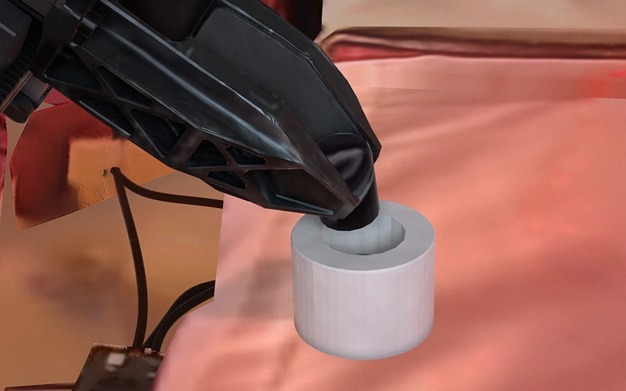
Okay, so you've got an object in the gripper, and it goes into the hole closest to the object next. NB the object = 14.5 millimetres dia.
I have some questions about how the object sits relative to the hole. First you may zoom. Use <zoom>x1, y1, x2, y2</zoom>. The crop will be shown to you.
<zoom>260, 70, 470, 280</zoom>
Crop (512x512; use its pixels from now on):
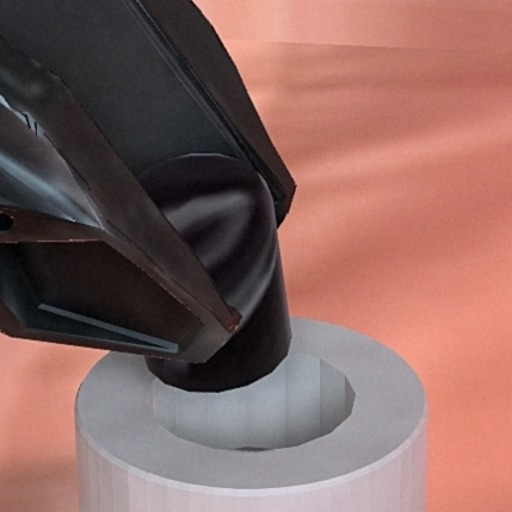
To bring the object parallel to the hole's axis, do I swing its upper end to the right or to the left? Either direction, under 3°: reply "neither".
Right
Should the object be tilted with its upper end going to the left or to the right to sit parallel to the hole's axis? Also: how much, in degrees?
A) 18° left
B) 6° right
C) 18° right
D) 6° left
B
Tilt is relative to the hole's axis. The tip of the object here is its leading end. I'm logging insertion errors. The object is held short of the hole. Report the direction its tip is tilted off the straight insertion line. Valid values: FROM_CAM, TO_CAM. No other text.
FROM_CAM
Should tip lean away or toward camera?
toward
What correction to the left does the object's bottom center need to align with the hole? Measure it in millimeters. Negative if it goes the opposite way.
-3.2
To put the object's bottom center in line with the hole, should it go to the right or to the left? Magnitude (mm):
Right, 3.2 mm
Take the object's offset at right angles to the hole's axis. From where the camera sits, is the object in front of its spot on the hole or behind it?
behind
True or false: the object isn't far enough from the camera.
False
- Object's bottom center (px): [217, 344]
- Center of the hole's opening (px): [250, 397]
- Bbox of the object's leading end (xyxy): [142, 297, 292, 392]
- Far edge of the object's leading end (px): [215, 297]
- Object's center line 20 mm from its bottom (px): [191, 182]
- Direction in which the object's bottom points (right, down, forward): [0.14, 0.78, 0.62]
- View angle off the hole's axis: 60°
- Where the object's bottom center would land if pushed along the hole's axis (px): [218, 392]
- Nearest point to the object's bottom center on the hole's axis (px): [250, 349]
